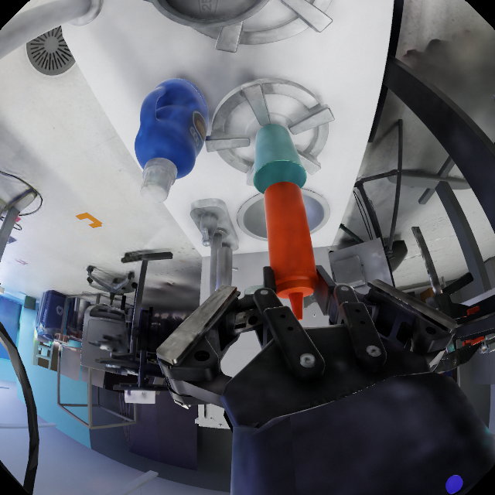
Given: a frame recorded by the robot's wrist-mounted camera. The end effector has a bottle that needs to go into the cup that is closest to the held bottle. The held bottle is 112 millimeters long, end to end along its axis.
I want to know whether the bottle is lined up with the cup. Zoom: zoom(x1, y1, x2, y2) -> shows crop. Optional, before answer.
zoom(150, 80, 370, 300)
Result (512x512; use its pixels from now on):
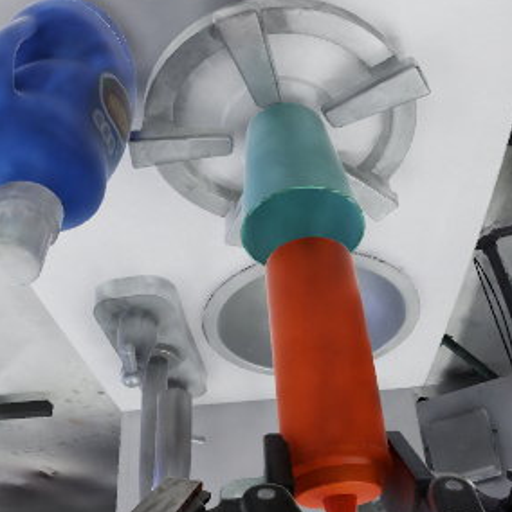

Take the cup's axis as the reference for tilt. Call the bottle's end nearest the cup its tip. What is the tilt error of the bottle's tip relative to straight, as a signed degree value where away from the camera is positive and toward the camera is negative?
+2°

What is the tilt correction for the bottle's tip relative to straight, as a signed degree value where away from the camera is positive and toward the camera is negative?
-2°

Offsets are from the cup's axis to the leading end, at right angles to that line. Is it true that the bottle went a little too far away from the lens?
Yes

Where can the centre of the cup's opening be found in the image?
(303, 233)

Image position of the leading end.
(309, 266)

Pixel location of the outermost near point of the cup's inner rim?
(296, 189)

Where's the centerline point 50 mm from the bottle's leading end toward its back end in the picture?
(325, 376)

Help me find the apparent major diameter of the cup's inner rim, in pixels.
120 px

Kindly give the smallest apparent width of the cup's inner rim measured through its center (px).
81 px

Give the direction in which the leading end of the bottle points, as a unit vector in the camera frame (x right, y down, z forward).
[-0.02, -0.87, 0.49]

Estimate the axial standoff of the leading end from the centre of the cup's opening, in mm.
8.6 mm

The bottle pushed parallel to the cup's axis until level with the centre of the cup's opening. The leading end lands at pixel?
(306, 250)

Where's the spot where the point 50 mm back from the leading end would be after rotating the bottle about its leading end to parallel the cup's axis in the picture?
(324, 379)

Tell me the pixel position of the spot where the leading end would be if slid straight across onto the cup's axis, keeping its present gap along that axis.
(305, 249)
